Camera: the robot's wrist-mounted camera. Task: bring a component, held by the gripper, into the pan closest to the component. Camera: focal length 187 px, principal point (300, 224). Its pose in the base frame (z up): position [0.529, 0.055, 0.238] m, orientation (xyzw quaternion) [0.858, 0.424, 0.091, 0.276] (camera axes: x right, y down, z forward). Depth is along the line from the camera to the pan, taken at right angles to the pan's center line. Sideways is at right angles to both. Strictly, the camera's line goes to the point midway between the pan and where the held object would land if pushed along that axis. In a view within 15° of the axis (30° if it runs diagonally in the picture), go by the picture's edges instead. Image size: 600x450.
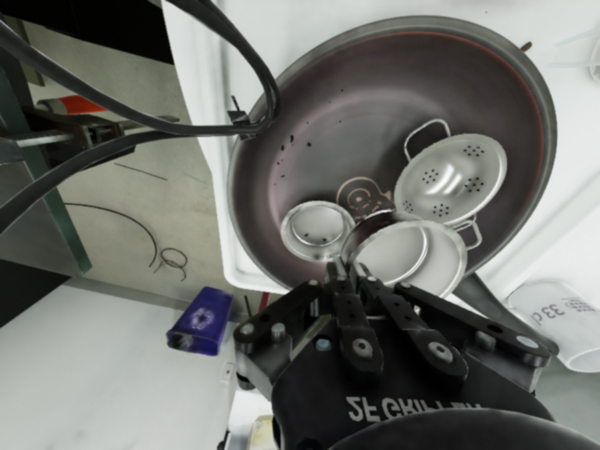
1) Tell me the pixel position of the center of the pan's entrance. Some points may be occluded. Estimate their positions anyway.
(368, 222)

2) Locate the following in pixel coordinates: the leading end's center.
(383, 252)

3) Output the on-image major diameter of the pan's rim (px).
328

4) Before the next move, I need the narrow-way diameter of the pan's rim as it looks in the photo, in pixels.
259

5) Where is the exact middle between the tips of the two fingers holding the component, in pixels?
(342, 267)

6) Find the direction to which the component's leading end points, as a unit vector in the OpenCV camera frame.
[-0.03, -0.42, 0.91]

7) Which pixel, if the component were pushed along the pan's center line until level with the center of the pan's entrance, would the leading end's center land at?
(375, 233)

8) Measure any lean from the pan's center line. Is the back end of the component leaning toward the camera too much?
Yes

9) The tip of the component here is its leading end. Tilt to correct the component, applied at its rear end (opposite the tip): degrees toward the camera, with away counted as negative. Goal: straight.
-5°

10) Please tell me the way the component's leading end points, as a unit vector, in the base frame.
[0.05, -0.18, -0.98]

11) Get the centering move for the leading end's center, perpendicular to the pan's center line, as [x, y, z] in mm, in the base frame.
[-17.5, 1.1, 0.0]

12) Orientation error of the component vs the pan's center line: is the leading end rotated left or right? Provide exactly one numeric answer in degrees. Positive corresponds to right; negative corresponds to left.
-10

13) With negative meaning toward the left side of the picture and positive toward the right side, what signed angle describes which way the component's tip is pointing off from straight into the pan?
-10°

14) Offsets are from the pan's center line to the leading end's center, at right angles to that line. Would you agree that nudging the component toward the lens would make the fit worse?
No

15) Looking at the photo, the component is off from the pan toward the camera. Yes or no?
No

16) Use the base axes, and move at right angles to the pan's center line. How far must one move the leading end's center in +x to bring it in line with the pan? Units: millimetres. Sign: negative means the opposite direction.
-17.5
